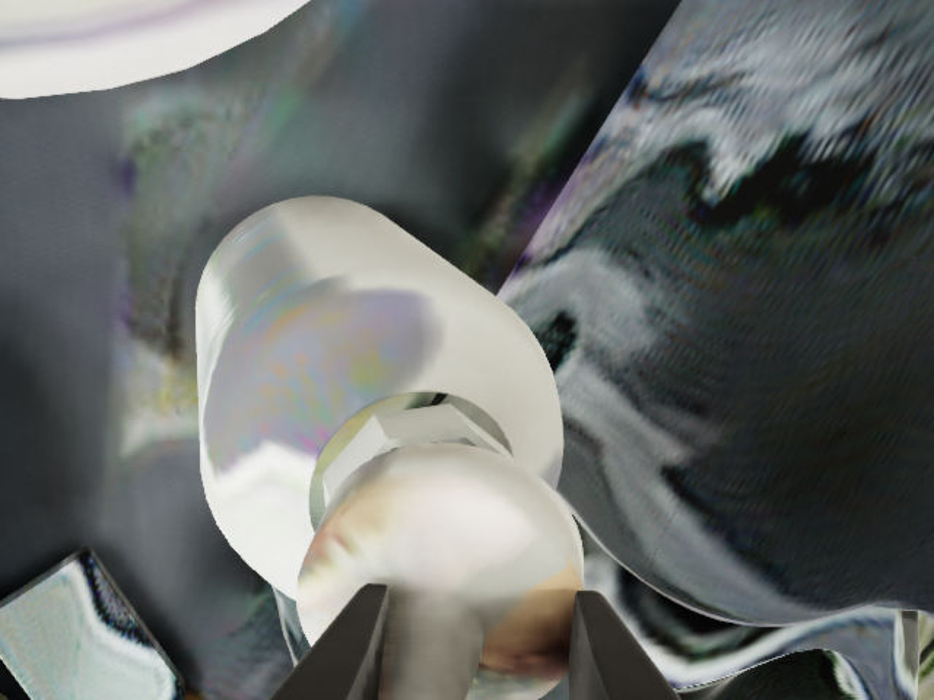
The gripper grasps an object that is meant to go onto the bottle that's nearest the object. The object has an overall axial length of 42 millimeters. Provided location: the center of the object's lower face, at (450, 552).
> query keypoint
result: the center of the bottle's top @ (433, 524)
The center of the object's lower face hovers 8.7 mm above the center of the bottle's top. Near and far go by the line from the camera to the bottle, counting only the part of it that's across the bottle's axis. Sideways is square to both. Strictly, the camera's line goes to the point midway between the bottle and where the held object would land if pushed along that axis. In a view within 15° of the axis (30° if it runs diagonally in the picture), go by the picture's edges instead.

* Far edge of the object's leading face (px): (500, 648)
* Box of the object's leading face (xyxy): [322, 440, 582, 651]
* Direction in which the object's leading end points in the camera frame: [0.12, -0.43, 0.90]
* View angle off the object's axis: 39°
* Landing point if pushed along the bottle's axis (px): (434, 523)
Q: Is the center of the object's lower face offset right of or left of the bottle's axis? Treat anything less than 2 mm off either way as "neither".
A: neither
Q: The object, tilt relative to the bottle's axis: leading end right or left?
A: Right
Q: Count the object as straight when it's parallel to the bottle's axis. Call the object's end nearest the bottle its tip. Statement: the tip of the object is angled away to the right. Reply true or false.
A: true
